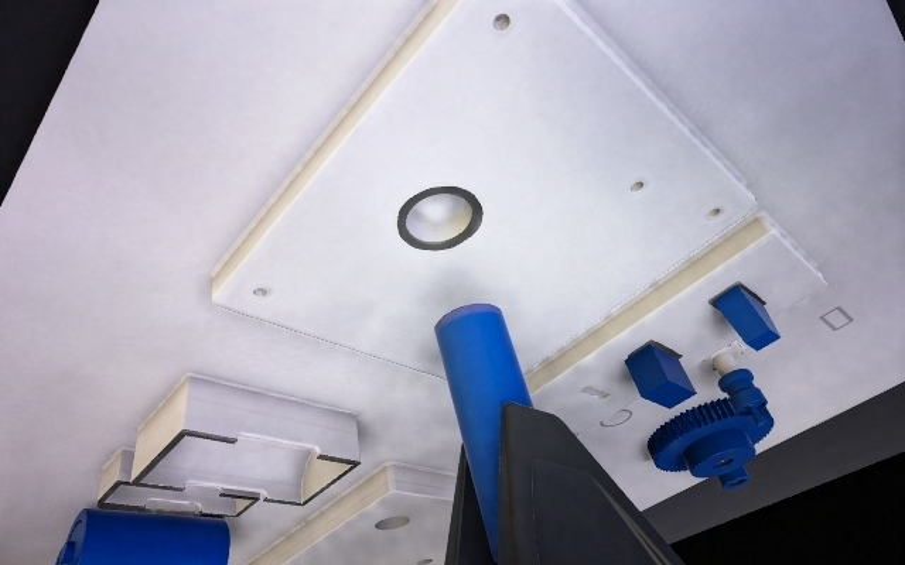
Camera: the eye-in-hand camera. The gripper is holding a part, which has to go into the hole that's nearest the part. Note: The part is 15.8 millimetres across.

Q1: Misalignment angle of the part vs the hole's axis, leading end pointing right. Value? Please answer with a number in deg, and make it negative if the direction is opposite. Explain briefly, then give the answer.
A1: Leading end at (468, 320)
20 mm back along its center line: (492, 403)
If it were straight, that would be at (489, 398)
The difference has a component of 1.8 px right
At about 4.88 px/mm, that's 1.8 / 4.88 = 0.4 mm
Its rear end leans asin(0.4 / 20) = 1° that way, so its leading end points left
Answer: -1
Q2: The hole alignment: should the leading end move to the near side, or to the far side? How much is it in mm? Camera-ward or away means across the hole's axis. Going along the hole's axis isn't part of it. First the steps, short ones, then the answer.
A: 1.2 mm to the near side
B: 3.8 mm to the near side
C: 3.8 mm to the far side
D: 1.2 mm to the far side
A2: Leading end at (468, 320), hole at (439, 220)
Gap along the axis ≈ 29.7 mm
Pushed straight in, it lands at (443, 230)
Its miss has a component of 10.7 px to the far side
Scale that way ≈ 2.82 px/mm
Offset = 10.7 / 2.82 = 3.8 mm
Answer: B
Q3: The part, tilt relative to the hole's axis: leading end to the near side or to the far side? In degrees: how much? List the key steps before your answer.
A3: Leading end at (468, 320)
20 mm back along its center line: (492, 403)
If it were straight, that would be at (489, 398)
The difference has a component of 7.5 px to the far side
At about 2.34 px/mm, that's 7.5 / 2.34 = 3.2 mm
Its rear end leans asin(3.2 / 20) = 9° that way, so its leading end points to the near side
Answer: Near side, 9 deg
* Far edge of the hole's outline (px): (445, 243)
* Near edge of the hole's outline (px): (432, 195)
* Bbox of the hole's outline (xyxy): [406, 193, 472, 244]
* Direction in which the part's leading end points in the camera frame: [-0.24, -0.83, 0.51]
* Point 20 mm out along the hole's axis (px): (455, 278)
